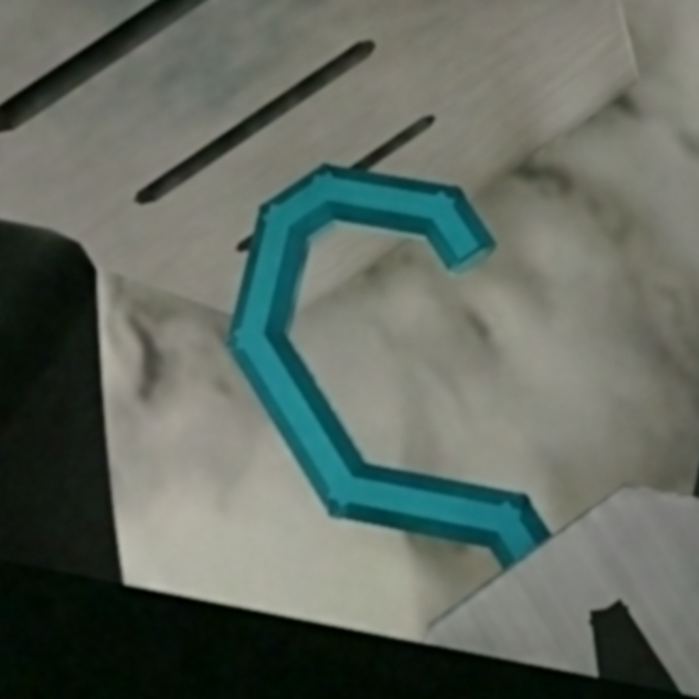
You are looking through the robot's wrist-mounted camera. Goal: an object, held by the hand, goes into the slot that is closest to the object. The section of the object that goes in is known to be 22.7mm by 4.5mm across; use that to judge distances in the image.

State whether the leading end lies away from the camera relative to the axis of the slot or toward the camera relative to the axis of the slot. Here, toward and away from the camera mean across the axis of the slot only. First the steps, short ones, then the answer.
Leading end at [293, 186], slot at [256, 122]
Gap along the axis ≈ 5.9 mm
Pushed straight in, it lands at [256, 128]
Its miss has a component of 5.6 px away from the camera
Scale that way ≈ 3.54 px/mm
Offset = 5.6 / 3.54 = 1.6 mm
=> Away

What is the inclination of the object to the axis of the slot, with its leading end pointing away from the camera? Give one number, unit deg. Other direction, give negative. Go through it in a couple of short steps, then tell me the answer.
If it were straight, the object would be seen about 75° from end-on
It's seen about 72° from end-on
Its tail end leans 75 - 72 = 3° toward the camera, so its leading end points away from the camera
=> +3

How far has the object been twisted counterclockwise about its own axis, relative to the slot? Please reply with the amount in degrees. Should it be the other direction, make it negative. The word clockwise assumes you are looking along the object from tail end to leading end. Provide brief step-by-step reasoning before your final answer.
Across its leading end, its midline runs from [247, 217] to [339, 155]
Matched to the slot, that would run from [247, 217] to [339, 154]
So it's rolled about 2° clockwise
=> -2
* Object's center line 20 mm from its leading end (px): [422, 388]
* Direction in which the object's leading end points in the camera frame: [-0.56, -0.77, 0.30]
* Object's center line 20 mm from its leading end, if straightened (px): [424, 389]
